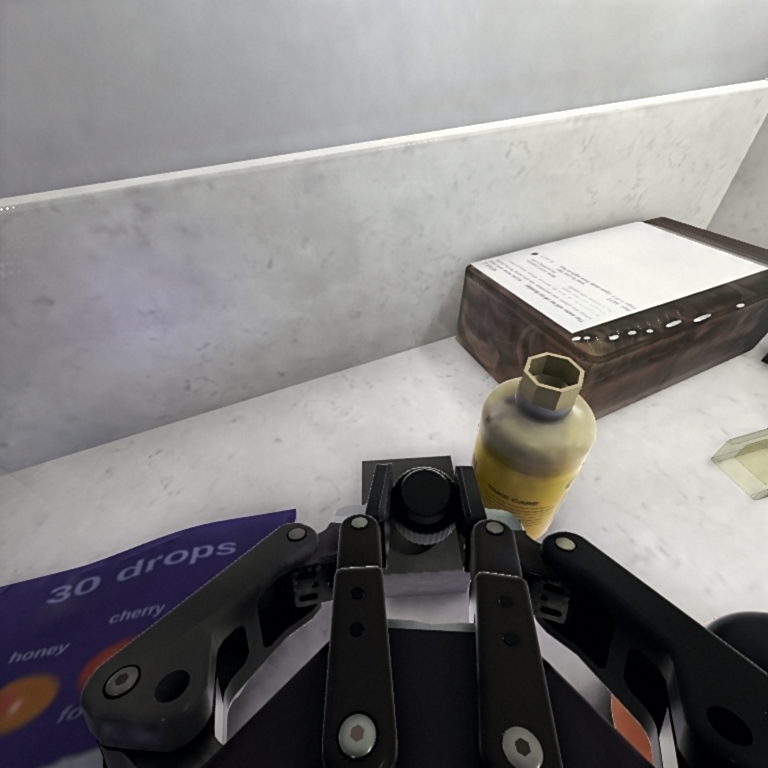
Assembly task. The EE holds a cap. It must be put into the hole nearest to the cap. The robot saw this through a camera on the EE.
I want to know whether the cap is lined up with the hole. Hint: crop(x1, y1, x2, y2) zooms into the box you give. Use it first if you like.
crop(330, 440, 520, 630)
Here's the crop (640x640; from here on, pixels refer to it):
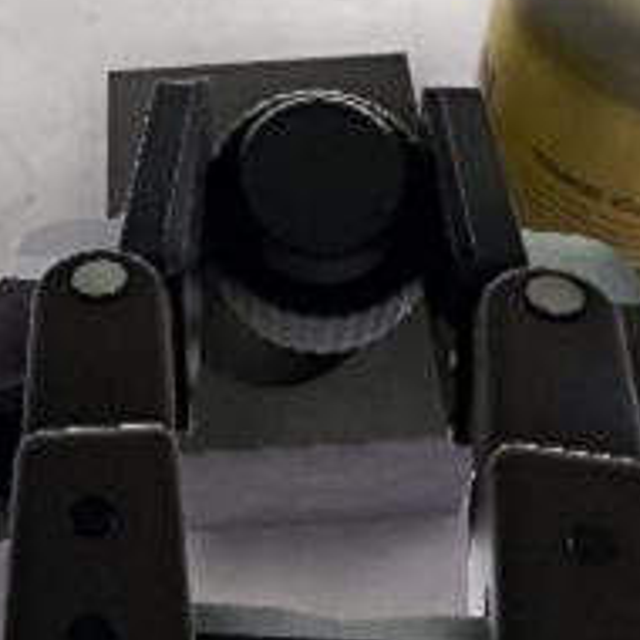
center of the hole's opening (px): [269, 280]
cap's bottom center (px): [317, 237]
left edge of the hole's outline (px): [164, 275]
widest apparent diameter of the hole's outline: 212 px
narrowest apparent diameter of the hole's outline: 200 px
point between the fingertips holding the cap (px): [317, 150]
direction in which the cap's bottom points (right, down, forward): [0.07, 0.61, 0.79]
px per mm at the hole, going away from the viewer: 6.8
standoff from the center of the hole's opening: 26 mm
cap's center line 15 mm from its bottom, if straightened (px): [320, 173]
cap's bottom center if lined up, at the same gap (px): [268, 184]
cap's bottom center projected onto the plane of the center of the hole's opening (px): [313, 331]
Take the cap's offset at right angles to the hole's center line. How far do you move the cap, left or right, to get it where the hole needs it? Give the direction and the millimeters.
6 mm left
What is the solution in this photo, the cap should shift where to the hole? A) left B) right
A
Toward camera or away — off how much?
7 mm toward the camera.
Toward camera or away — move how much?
7 mm away from the camera.
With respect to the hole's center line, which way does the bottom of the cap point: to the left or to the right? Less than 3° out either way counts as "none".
none
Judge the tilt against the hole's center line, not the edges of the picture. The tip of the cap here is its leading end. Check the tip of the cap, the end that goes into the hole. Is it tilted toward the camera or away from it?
Away from it
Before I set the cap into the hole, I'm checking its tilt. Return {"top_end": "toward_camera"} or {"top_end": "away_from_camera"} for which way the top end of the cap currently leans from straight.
{"top_end": "toward_camera"}
